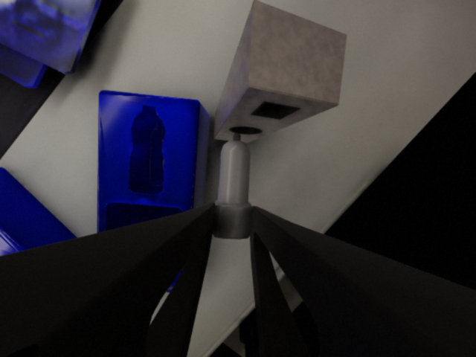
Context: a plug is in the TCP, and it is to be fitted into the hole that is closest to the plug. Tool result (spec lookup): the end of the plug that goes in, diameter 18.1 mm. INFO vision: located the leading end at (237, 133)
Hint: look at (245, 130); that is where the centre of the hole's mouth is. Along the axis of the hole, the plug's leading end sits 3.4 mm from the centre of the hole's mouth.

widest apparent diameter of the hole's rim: 29 px
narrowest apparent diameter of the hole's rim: 7 px
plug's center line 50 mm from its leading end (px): (232, 214)
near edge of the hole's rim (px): (246, 127)
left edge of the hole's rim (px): (231, 129)
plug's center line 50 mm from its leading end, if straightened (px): (232, 212)
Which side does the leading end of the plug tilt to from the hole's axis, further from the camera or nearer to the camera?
further
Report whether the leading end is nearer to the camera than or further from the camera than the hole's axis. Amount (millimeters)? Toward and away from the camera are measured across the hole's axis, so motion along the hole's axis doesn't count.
Can't tell exactly from this view: probably between 9.0 mm nearer and 3.0 mm further. A closer look or another angle would help.
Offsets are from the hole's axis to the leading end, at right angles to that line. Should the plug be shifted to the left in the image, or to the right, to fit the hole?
It should be shifted to the right.
